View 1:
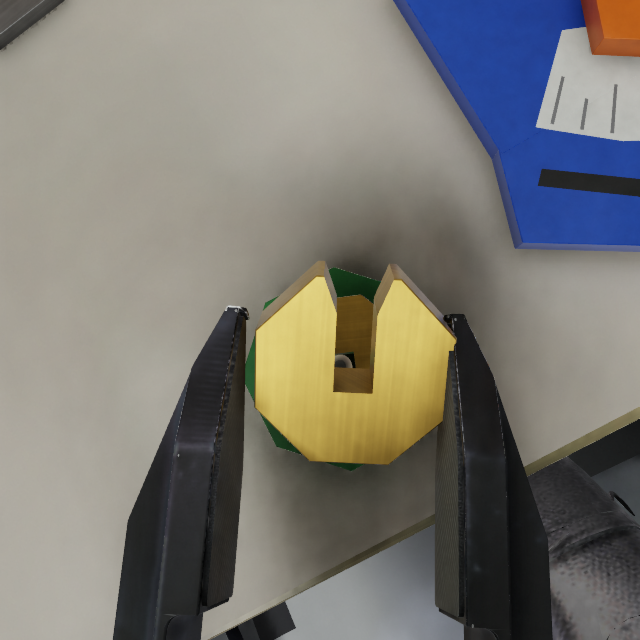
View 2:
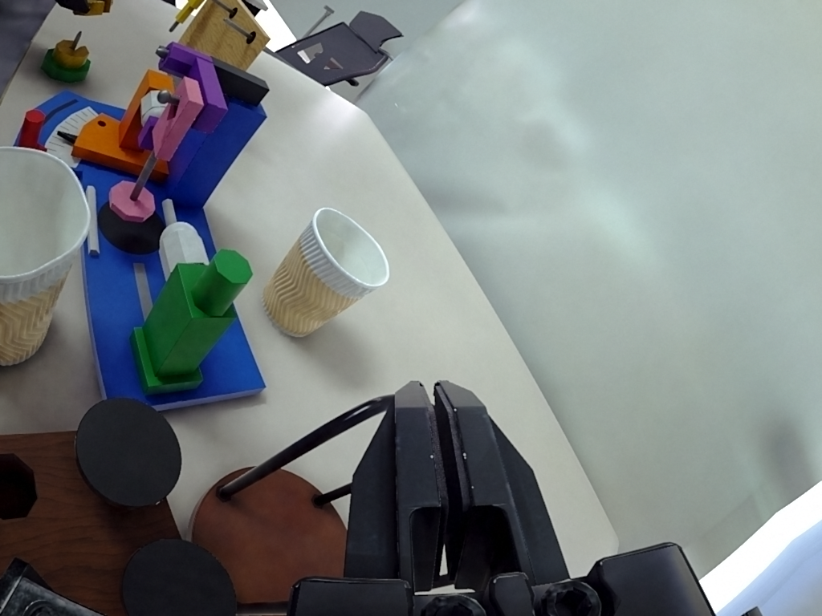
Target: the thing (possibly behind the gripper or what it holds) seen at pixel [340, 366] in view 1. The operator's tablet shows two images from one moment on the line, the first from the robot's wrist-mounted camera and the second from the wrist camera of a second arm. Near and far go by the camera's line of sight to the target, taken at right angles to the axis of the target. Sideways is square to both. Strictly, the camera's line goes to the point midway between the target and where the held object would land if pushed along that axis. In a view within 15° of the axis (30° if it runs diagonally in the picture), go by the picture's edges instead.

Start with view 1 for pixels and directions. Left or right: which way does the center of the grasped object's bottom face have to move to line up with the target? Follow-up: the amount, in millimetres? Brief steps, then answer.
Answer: Leading end at (352, 351), target at (340, 366)
Gap along the axis ≈ 23.5 mm
Pushed straight on, it lands at (352, 354)
Its miss has a component of 12.8 px right
Scale that way ≈ 4.33 px/mm
Offset = 12.8 / 4.33 = 3.0 mm
Answer: Left, 3.0 mm
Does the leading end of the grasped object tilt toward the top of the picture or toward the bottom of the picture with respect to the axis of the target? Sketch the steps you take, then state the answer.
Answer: Leading end at (352, 351)
10 mm back along its center line: (353, 368)
If it were straight, that would be at (352, 348)
The difference has a component of 19.6 px toward the bottom of the picture
At about 5.42 px/mm, that's 19.6 / 5.42 = 3.6 mm
Its back end leans asin(3.6 / 10) = 21° that way, so its leading end points toward the top of the picture
Answer: Up
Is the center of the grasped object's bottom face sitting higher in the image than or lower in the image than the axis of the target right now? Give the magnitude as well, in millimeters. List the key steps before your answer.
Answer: Leading end at (352, 351), target at (340, 366)
Gap along the axis ≈ 23.5 mm
Pushed straight on, it lands at (352, 354)
Its miss has a component of 11.4 px toward the top of the picture
Scale that way ≈ 4.33 px/mm
Offset = 11.4 / 4.33 = 2.6 mm
Answer: Higher, 2.6 mm
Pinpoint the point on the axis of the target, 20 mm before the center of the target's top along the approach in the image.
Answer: (338, 364)
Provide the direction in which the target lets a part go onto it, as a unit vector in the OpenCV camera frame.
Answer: [0.05, 0.08, 1.00]
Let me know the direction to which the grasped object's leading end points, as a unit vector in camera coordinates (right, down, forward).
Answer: [0.03, -0.28, 0.96]
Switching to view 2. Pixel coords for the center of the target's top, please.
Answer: (80, 32)
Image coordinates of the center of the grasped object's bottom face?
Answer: (90, 12)
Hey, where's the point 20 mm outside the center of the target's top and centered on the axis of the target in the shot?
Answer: (89, 14)
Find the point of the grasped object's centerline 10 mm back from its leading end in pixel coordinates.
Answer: (92, 2)
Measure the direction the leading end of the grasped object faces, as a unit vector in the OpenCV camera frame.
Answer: [-0.42, 0.65, 0.63]
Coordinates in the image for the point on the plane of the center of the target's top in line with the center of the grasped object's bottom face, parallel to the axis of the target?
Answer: (80, 33)
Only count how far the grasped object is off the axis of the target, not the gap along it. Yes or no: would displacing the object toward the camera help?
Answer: No
